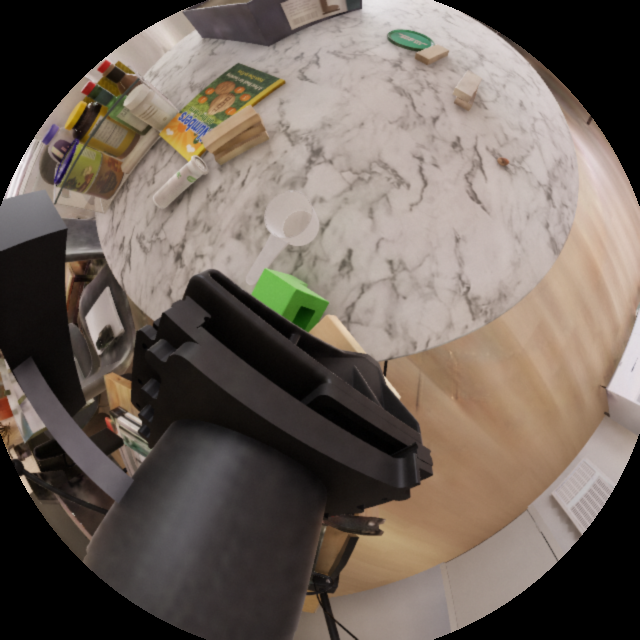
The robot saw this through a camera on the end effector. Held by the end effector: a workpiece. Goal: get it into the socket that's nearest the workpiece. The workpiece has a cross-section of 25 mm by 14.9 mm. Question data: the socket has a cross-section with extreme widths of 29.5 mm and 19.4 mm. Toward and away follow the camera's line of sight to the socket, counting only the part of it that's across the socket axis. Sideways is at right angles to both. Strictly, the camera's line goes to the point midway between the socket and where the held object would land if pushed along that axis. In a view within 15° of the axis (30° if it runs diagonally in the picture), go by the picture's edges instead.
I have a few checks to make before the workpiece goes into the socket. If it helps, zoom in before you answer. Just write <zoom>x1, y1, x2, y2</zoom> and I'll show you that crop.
<zoom>260, 260, 360, 360</zoom>
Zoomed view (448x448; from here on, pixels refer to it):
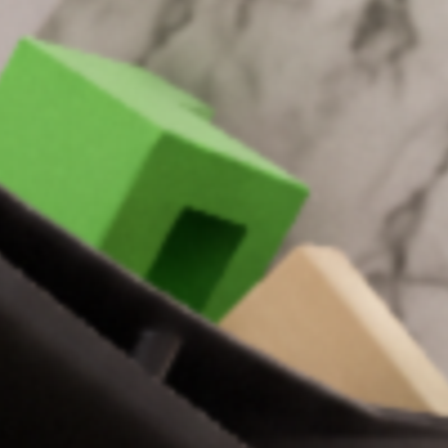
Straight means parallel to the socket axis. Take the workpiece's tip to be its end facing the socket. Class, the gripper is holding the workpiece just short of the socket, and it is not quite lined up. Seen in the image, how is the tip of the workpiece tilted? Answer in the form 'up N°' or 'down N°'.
up 14°
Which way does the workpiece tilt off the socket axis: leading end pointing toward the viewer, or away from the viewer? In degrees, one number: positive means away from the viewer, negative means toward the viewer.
-12
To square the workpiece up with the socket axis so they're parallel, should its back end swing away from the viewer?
no
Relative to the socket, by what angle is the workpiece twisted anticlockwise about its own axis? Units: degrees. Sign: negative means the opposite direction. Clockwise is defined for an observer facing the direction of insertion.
1
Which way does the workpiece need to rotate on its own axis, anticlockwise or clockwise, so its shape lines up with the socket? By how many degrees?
clockwise, 1°
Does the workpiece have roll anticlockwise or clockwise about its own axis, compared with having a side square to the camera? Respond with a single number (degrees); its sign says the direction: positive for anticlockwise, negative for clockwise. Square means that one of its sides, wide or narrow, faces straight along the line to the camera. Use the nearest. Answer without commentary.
21
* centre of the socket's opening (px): [176, 291]
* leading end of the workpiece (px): [266, 297]
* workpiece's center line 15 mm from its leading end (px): [322, 369]
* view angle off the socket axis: 55°
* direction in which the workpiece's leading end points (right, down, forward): [-0.58, -0.74, 0.33]
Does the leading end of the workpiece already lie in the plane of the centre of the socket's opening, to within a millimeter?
no
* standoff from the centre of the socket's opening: 15.9 mm
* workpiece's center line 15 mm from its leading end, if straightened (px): [333, 347]
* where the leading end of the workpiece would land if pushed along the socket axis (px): [201, 249]
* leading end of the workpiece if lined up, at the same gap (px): [239, 342]
